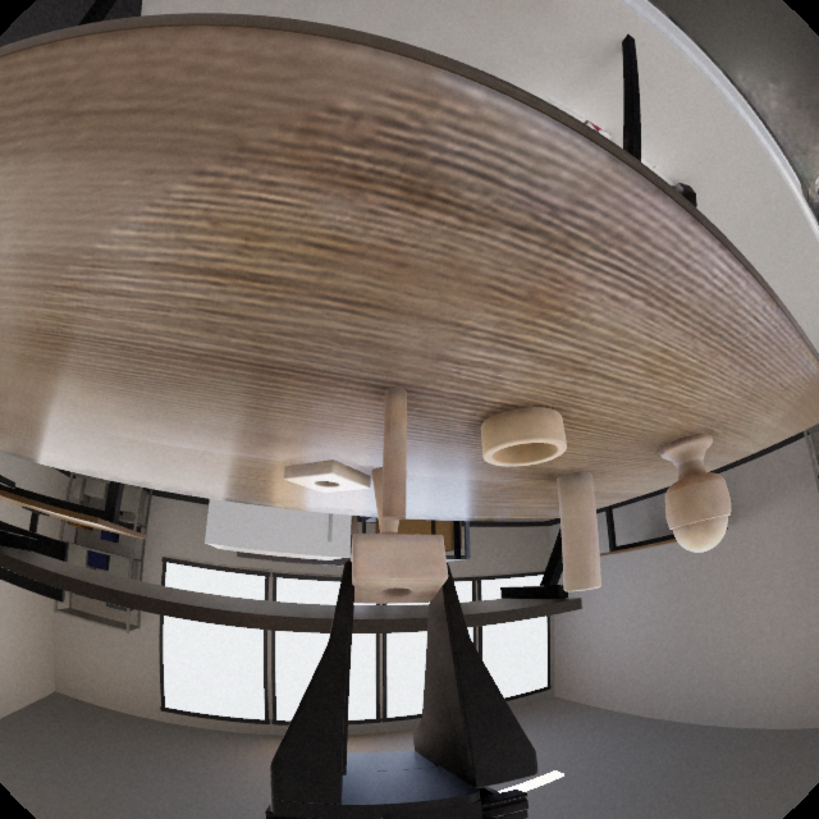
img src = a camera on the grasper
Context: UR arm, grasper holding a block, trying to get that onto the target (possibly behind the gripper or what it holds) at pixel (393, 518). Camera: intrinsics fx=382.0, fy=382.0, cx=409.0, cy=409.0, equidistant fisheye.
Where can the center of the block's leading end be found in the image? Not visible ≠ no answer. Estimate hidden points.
(394, 551)
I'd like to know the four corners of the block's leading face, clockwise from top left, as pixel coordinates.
(352, 532), (444, 533), (427, 565), (350, 565)
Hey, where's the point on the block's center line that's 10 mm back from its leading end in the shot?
(395, 577)
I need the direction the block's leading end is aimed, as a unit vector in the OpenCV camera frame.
[-0.07, -0.71, 0.70]
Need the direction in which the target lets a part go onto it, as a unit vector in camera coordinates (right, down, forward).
[0.00, -0.91, 0.42]
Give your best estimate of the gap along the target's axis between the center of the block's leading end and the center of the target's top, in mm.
11.4
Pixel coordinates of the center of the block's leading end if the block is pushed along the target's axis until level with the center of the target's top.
(394, 519)
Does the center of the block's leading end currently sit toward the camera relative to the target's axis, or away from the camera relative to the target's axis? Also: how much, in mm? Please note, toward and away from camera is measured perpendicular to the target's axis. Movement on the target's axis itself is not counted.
Can't tell exactly from this view: probably between 0.0 mm and 14.0 mm away. A closer look or another angle would help.
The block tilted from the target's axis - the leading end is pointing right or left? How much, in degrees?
3 degrees left
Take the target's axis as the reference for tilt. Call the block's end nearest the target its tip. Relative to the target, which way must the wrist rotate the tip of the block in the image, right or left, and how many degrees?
Right, 3 degrees
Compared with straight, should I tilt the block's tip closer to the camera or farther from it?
Closer to the camera.
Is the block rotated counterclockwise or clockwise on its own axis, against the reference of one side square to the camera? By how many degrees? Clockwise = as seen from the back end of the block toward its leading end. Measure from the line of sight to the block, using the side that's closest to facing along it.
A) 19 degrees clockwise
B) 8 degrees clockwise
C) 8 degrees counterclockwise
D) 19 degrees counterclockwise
B
